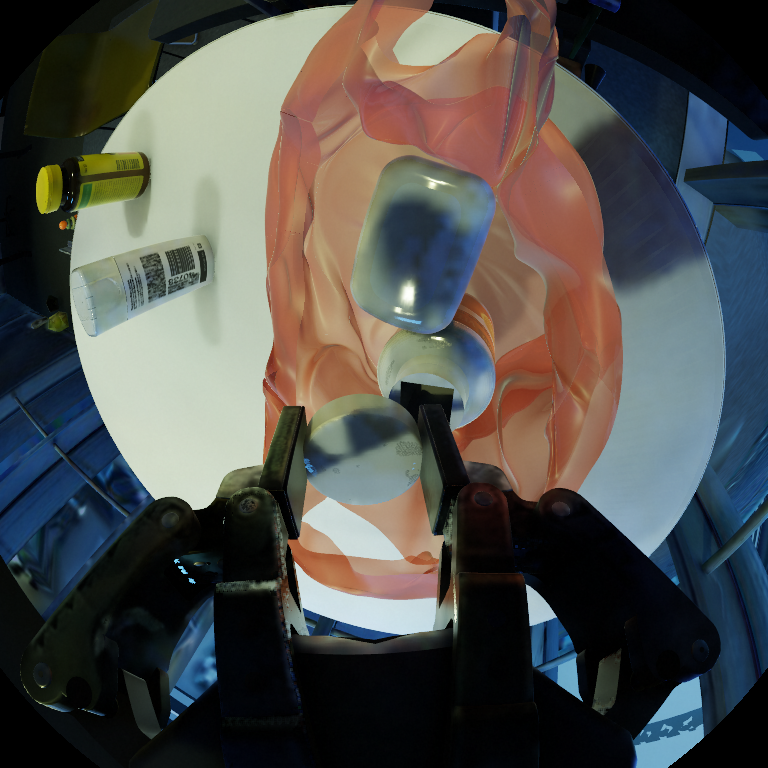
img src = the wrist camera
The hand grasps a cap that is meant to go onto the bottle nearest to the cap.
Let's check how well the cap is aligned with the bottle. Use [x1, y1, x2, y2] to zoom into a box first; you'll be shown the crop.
[220, 300, 490, 570]
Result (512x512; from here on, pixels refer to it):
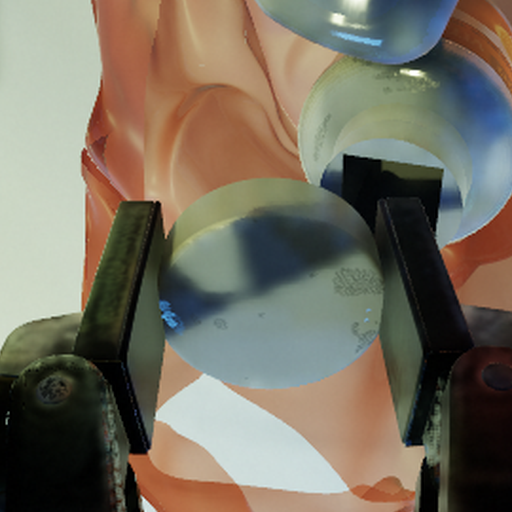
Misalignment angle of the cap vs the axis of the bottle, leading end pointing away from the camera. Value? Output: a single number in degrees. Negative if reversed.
+9
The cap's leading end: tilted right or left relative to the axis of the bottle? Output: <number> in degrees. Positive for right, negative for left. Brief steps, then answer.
Leading end at [269, 272]
10 mm back along its center line: [271, 309]
If it were straight, that would be at [249, 308]
The difference has a component of 19.7 px right
At about 5.94 px/mm, that's 19.7 / 5.94 = 3.3 mm
Its back end leans asin(3.3 / 10) = 19° that way, so its leading end points left
Answer: -19
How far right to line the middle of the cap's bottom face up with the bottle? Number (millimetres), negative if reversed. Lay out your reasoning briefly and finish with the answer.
Leading end at [269, 272], bottle at [389, 204]
Gap along the axis ≈ 28.5 mm
Pushed straight on, it lands at [314, 190]
Its miss has a component of 74.0 px left
Scale that way ≈ 4.68 px/mm
Offset = 74.0 / 4.68 = 15.8 mm
Answer: +15.8
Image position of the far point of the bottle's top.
[364, 255]
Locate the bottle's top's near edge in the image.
[418, 145]
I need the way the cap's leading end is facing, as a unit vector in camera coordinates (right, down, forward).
[-0.08, -0.47, 0.88]
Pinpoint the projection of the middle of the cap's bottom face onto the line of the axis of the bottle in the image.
[358, 291]
